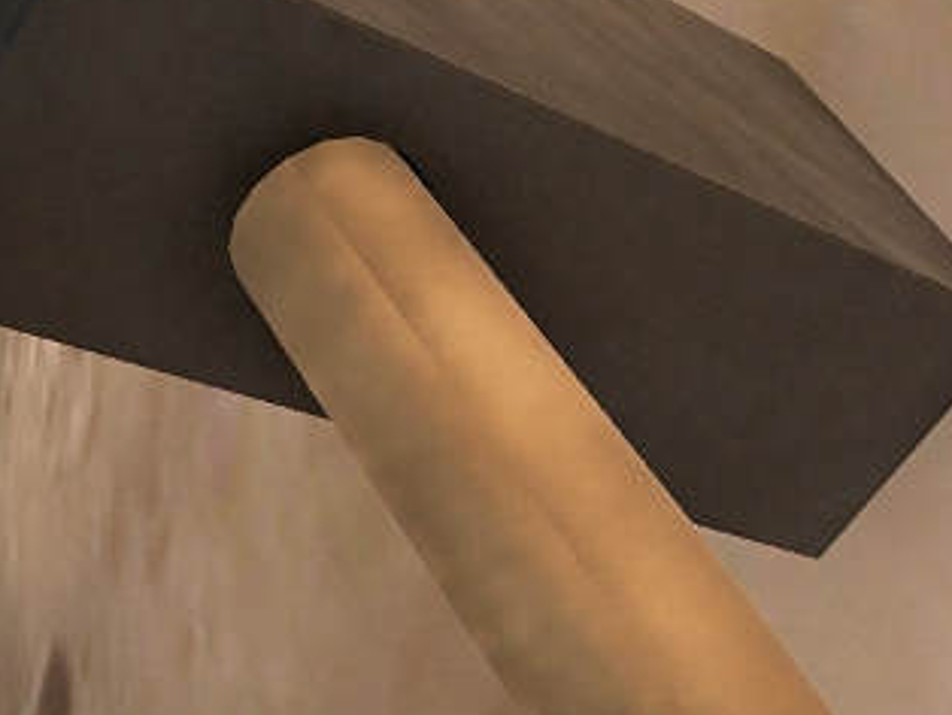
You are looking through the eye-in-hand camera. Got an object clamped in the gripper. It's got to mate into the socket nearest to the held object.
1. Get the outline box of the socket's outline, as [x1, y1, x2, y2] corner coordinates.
[234, 142, 437, 313]
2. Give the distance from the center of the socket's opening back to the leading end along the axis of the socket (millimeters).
2 mm
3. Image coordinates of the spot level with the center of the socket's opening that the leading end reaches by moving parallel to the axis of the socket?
(310, 192)
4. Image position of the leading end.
(321, 218)
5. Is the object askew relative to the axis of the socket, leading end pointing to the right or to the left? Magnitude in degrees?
Left, 8.4 degrees
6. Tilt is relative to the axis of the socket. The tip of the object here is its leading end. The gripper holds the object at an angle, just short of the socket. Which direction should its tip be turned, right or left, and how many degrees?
Right, 8.4 degrees
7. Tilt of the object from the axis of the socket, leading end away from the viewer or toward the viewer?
Toward
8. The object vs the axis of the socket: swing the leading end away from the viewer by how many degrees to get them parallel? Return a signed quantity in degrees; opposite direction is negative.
8.9
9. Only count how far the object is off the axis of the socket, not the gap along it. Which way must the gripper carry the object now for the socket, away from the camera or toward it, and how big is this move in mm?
Away from the camera, 3 mm.
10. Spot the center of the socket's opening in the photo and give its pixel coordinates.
(337, 230)
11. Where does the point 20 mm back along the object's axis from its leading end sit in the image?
(512, 482)
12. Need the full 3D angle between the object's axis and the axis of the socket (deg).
12.3 degrees
